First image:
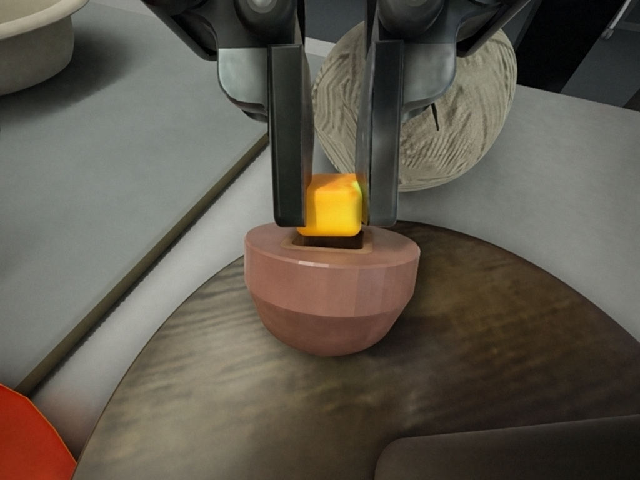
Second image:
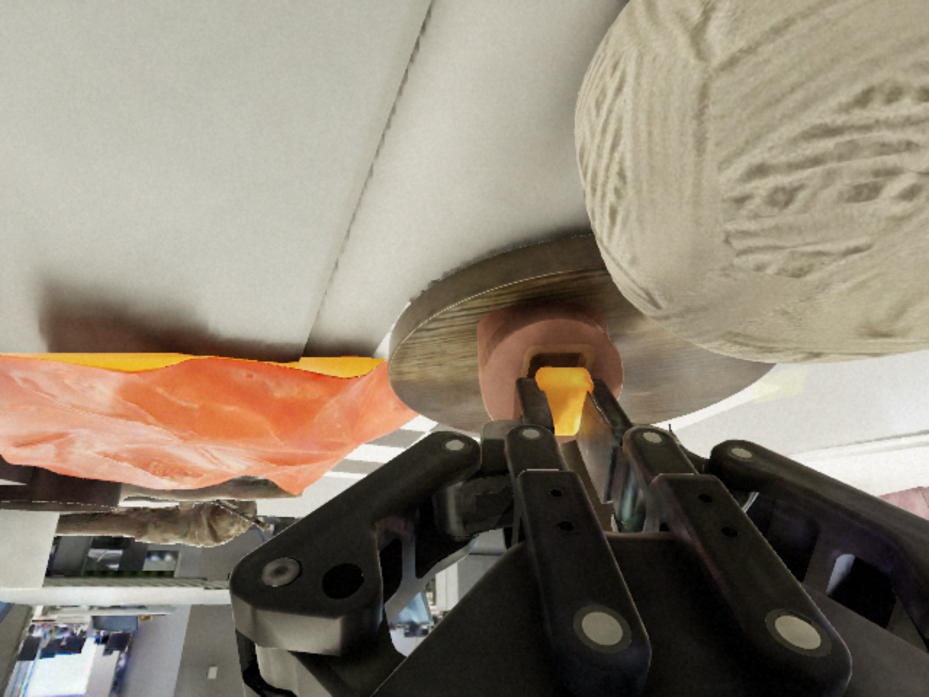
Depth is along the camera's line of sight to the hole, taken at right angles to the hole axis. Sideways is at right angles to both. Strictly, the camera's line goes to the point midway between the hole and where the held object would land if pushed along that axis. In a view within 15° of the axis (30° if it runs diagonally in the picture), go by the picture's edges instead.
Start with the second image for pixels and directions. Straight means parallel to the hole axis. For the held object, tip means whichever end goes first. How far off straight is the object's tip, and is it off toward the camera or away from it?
8°, toward the camera
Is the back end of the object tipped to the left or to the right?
left
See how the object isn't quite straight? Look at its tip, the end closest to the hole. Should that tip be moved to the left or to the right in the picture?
Left
